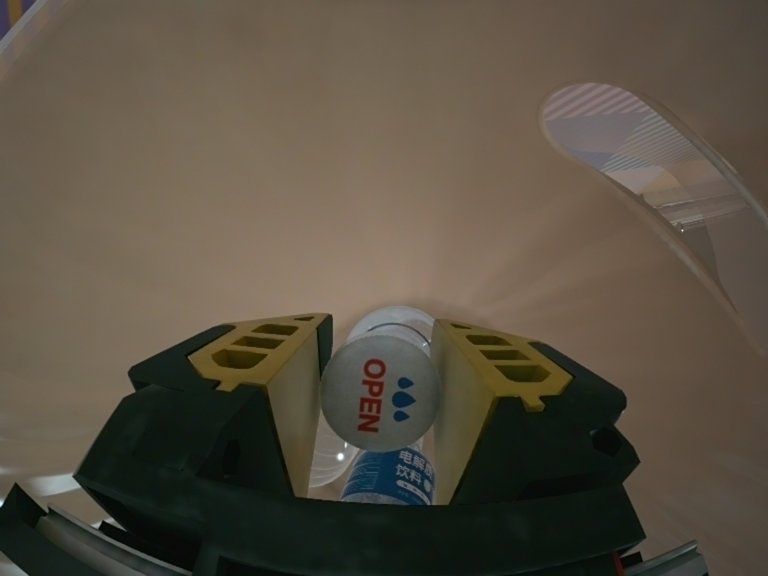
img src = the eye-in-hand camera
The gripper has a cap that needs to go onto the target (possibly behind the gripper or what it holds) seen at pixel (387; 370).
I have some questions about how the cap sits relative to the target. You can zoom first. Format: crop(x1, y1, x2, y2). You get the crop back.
crop(290, 310, 470, 490)
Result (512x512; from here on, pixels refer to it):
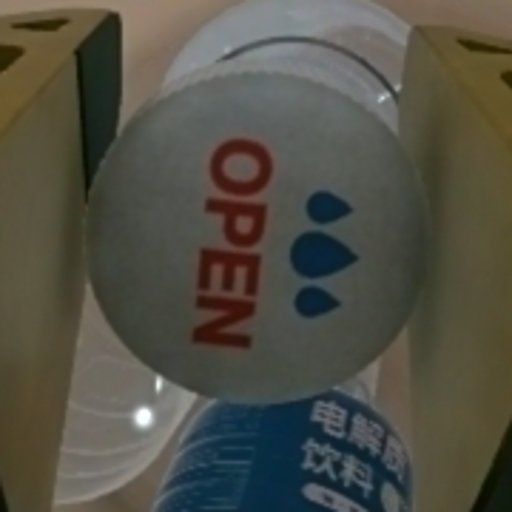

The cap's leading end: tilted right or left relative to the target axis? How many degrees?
Left, 9.9 degrees

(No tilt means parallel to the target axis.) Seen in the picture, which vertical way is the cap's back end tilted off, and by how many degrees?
Down, 5.4°

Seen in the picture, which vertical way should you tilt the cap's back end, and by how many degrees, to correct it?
Up, 5.4°

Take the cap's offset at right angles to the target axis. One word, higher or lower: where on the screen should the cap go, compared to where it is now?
higher

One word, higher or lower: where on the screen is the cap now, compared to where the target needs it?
lower
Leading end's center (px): (256, 214)
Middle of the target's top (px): (277, 170)
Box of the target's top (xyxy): [164, 55, 393, 284]
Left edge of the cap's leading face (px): (98, 214)
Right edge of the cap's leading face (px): (413, 209)
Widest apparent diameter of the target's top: 231 px
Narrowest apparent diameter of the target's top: 227 px
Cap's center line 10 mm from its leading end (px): (257, 237)
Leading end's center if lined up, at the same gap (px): (260, 182)
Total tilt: 11.3 degrees
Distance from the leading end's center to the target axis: 3.6 mm
